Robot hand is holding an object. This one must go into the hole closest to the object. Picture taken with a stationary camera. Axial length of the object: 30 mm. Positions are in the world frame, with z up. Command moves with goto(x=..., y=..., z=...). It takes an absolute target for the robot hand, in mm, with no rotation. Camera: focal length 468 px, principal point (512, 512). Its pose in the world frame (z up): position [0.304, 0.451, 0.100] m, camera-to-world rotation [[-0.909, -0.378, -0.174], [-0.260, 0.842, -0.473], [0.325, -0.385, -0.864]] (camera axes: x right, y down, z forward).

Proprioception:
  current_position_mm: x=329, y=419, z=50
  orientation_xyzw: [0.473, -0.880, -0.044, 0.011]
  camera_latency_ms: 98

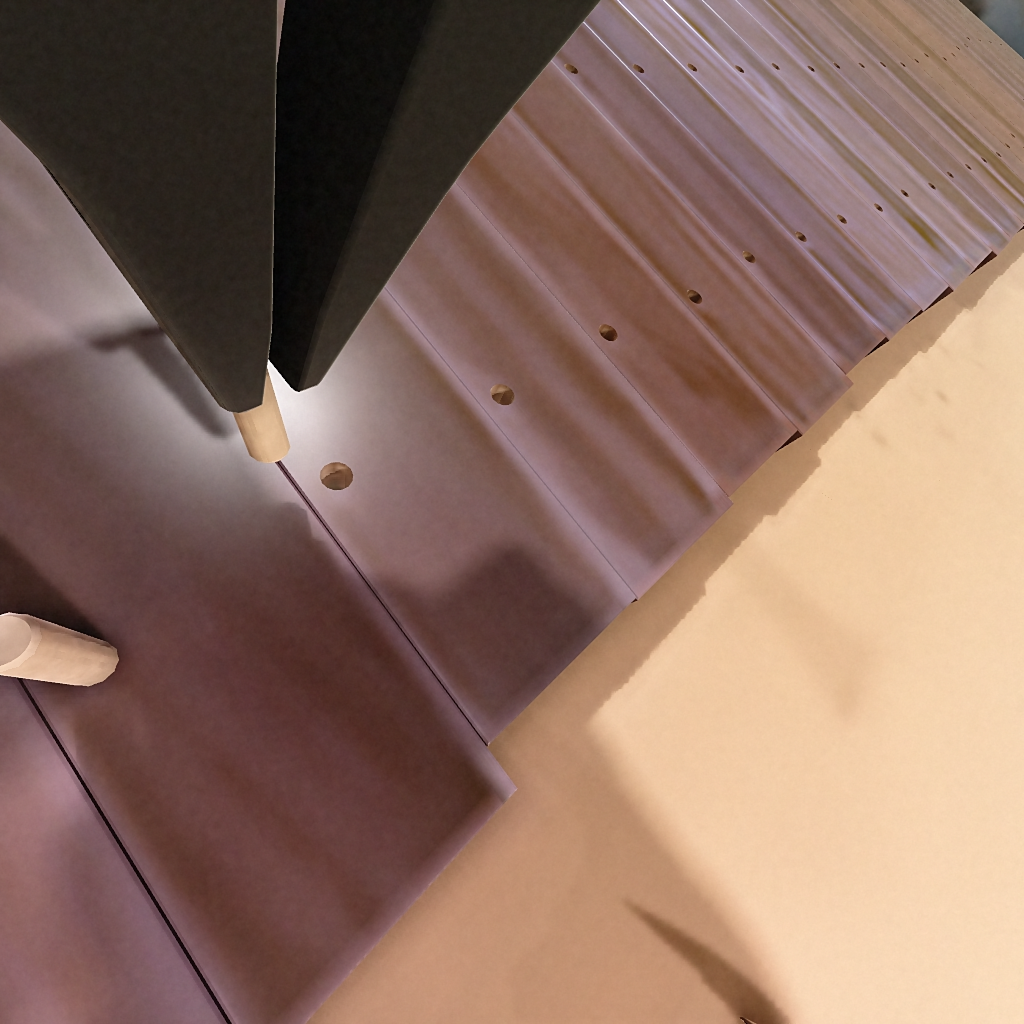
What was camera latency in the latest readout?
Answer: 98 ms
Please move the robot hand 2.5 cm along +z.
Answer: goto(x=329, y=419, z=75)
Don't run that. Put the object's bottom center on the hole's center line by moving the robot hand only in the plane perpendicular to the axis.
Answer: goto(x=321, y=414, z=50)
